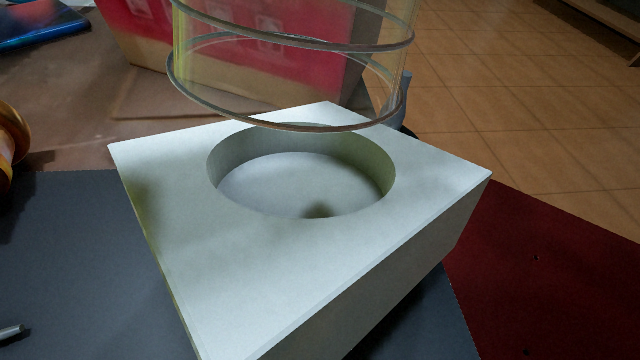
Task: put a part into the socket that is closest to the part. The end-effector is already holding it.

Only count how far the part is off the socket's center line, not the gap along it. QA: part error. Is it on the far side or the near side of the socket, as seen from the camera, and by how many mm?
Near side, 2.6 mm

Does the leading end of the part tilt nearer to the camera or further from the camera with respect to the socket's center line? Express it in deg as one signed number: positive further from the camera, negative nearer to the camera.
+9

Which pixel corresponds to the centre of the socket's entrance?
(303, 156)

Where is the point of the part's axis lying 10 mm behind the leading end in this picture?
(297, 26)

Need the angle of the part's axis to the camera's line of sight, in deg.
69

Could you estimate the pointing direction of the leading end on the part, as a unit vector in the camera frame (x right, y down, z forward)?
[-0.16, 0.73, 0.67]

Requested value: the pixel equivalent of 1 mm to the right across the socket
3.4

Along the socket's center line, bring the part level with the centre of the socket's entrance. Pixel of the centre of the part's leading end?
(291, 160)
